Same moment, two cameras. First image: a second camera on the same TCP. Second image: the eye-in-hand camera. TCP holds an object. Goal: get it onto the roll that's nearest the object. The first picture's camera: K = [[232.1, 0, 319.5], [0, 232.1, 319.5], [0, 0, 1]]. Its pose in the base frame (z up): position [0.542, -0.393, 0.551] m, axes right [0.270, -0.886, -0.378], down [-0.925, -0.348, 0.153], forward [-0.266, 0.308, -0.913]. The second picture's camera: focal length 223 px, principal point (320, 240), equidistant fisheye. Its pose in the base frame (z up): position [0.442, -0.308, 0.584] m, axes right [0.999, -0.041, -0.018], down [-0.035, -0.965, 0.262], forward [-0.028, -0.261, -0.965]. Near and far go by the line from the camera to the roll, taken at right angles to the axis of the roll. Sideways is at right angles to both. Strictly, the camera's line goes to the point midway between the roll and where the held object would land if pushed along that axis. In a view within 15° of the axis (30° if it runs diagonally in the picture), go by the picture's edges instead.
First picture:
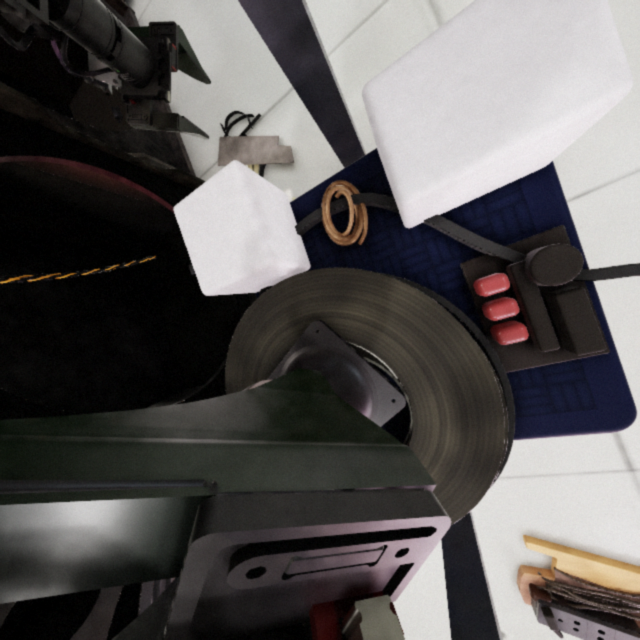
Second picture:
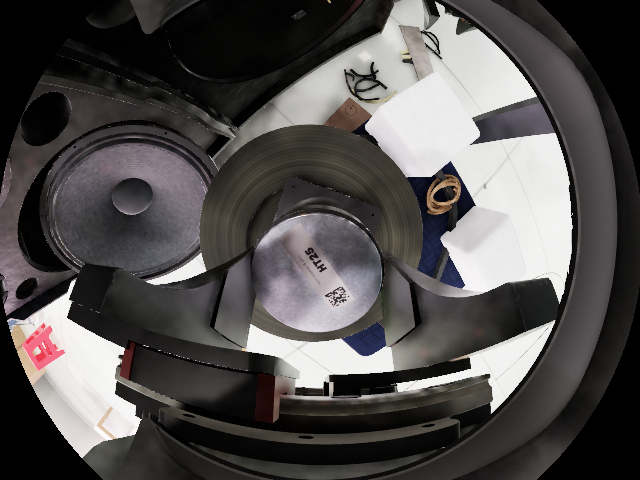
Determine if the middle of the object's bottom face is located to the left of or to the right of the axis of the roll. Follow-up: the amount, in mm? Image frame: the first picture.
left, 12.7 mm

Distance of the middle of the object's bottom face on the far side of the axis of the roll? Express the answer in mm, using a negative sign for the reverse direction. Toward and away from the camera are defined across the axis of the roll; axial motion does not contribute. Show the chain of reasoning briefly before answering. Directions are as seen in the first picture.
The first picture: leading end at (326, 393), roll at (333, 410)
The second picture: leading end at (320, 238), roll at (307, 248)
Let g be the gap along the axis, d the offset away from the first picture's camera, and s the offset to the right in the first picture
s ≈ -12.7 mm
In the first picture it looks -7.7 mm out along the axis: 0.58 g + 0.81 d + 0.04 s = -7.7
In the second picture it looks 9.3 mm across the axis (right is positive): -1.0 d + 0.04 s = 9.3
Solving: g = 1.3 mm, d = -9.8 mm
So: -9.8

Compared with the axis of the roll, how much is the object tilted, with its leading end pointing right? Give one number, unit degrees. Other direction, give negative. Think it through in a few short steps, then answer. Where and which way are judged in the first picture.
Leading end at (326, 393)
10 mm back along its center line: (322, 399)
If it were straight, that would be at (321, 398)
The difference has a component of 0.3 px right
At about 1.3 px/mm, that's 0.3 / 1.3 = 0.2 mm
Its rear end leans asin(0.2 / 10) = 1° that way, so its leading end points left
So: -1
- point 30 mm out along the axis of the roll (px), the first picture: (319, 432)
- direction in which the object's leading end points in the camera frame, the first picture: [0.36, -0.17, 0.92]
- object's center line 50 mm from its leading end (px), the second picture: (318, 257)
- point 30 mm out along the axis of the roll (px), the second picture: (304, 259)
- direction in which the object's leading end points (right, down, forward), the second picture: [0.03, -0.28, 0.96]
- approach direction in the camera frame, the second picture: [0.02, -0.26, 0.97]
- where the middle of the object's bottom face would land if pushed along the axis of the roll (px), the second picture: (320, 237)
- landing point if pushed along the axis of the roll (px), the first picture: (326, 392)

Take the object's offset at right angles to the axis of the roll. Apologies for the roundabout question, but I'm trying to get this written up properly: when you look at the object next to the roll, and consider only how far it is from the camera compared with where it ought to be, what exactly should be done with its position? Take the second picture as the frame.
Move it farther from the camera

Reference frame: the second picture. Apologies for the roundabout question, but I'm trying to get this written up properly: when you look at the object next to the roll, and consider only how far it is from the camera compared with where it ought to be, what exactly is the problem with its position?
It's too close to the camera
